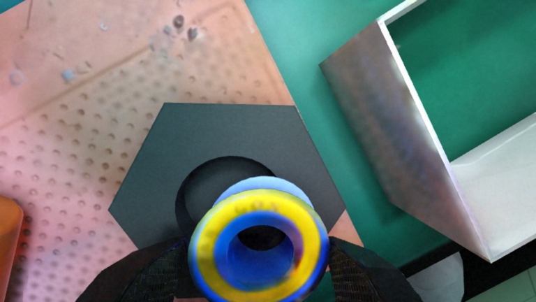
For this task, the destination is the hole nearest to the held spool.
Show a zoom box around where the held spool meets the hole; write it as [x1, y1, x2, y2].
[90, 42, 350, 302]
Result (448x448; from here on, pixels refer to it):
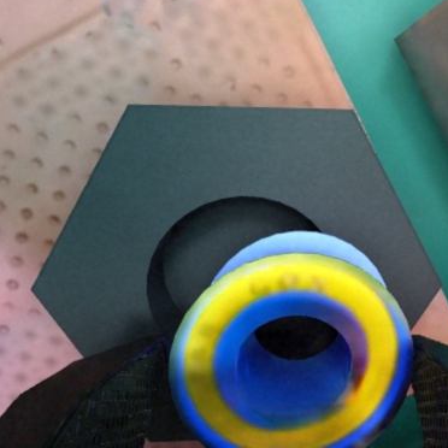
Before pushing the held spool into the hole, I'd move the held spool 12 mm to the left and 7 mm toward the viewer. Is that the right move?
Yes. It's already straight, so go ahead.
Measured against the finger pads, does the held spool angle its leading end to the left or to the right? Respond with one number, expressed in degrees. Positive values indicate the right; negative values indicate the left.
-2
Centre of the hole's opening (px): [244, 288]
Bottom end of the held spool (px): [297, 319]
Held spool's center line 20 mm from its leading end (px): [302, 373]
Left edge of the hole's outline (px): [145, 287]
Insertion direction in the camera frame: [-0.07, -0.20, 0.98]
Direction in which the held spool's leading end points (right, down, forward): [-0.07, -0.18, 0.98]
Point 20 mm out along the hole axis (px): [235, 336]
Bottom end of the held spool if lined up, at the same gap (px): [244, 291]
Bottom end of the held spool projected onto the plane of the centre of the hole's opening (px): [297, 315]
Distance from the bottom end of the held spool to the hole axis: 14 mm
